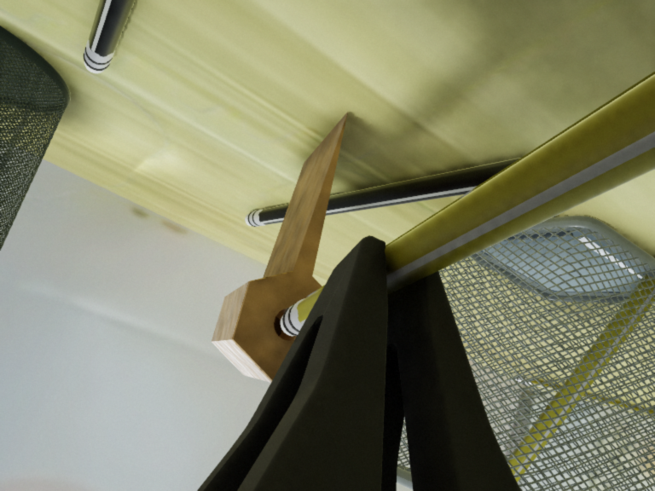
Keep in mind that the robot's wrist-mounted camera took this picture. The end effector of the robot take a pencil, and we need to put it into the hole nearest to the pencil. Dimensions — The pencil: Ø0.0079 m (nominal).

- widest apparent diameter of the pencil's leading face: 25 px
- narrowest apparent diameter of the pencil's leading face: 24 px
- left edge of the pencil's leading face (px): (279, 323)
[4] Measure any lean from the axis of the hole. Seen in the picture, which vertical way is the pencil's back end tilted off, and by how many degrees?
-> Up, 7°
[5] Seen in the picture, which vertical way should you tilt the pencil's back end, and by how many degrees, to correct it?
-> Down, 7°
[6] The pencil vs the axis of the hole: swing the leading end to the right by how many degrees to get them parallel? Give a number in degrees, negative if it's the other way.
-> +3
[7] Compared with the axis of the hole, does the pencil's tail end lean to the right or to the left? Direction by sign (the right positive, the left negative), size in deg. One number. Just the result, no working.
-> +3
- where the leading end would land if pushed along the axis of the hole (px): (290, 324)
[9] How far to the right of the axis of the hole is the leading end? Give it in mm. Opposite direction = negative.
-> 0.0
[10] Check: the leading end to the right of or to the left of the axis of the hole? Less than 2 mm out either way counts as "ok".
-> ok
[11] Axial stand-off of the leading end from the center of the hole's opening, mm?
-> Hard to tell from nearly end-on: roughly 0 to 8 mm. A side view would settle it.
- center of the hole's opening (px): (290, 324)
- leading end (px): (291, 323)
